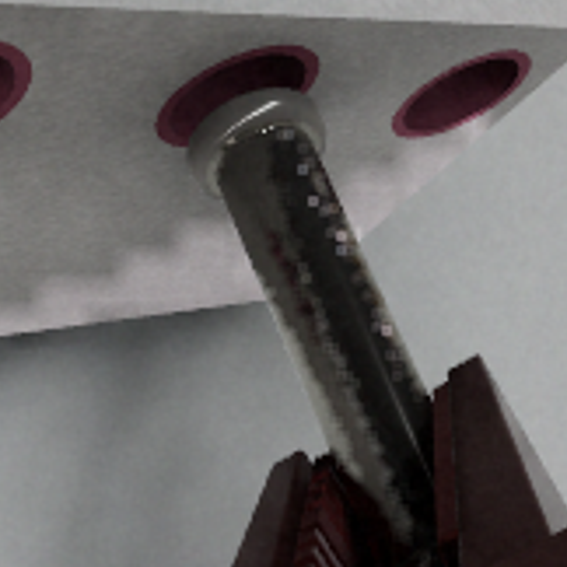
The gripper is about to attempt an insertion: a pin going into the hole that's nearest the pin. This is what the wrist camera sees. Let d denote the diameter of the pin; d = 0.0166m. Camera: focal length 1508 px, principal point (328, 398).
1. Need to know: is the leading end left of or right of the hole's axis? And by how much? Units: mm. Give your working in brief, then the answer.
Leading end at (252, 135), hole at (238, 98)
Gap along the axis ≈ 5.0 mm
Pushed straight in, it lands at (235, 98)
Its miss has a component of 2.6 px left
Scale that way ≈ 8.63 px/mm
Offset = 2.6 / 8.63 = 0.3 mm
So: 0.3 mm left
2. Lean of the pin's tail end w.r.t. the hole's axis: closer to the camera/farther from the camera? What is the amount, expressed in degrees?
13 degrees closer
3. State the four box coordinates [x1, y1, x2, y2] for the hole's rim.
[169, 53, 306, 139]
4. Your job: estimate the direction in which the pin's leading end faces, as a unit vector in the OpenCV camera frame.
[-0.35, -0.83, 0.44]
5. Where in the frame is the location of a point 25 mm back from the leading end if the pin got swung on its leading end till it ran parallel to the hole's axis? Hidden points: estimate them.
(340, 325)
